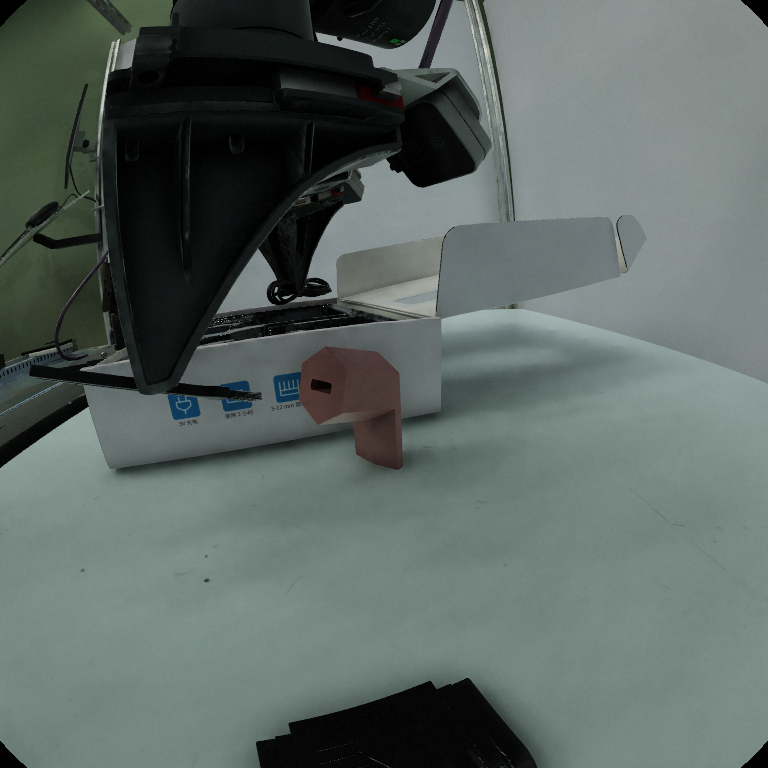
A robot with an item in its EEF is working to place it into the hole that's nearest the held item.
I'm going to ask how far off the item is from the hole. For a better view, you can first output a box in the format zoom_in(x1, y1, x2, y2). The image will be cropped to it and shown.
zoom_in(140, 300, 380, 540)
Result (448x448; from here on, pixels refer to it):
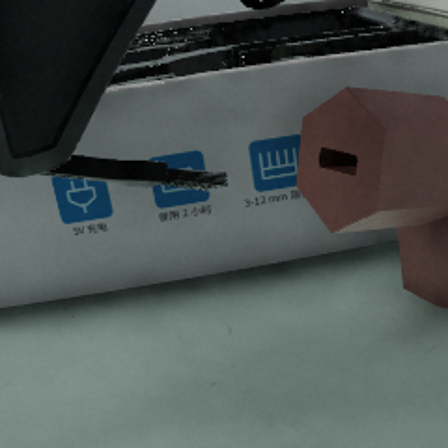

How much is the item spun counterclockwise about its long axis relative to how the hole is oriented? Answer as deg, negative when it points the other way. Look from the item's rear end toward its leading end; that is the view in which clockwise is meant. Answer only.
15

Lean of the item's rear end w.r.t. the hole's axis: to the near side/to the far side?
far side

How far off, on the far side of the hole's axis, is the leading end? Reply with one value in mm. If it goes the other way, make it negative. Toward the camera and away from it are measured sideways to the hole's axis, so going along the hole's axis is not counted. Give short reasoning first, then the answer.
Leading end at (220, 182), hole at (337, 161)
Gap along the axis ≈ 27.9 mm
Pushed straight in, it lands at (331, 179)
Its miss has a component of 6.4 px to the far side
Scale that way ≈ 3.0 px/mm
Offset = 6.4 / 3.0 = 2.1 mm
=> 2.1

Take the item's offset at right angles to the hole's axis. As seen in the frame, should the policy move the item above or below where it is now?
Above

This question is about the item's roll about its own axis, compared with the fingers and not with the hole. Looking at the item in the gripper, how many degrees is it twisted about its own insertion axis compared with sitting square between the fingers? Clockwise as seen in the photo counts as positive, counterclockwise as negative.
-15°

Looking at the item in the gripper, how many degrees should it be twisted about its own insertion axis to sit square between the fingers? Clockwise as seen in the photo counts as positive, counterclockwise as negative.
15°

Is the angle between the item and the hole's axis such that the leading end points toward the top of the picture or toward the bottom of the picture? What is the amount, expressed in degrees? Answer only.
down, 6 degrees

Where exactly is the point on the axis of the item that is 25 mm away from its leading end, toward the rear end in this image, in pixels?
(93, 169)

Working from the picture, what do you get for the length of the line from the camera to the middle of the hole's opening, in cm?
14.5 cm

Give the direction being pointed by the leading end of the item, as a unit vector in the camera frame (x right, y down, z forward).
[0.75, 0.11, 0.65]

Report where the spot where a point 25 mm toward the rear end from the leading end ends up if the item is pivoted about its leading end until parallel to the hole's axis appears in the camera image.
(98, 184)
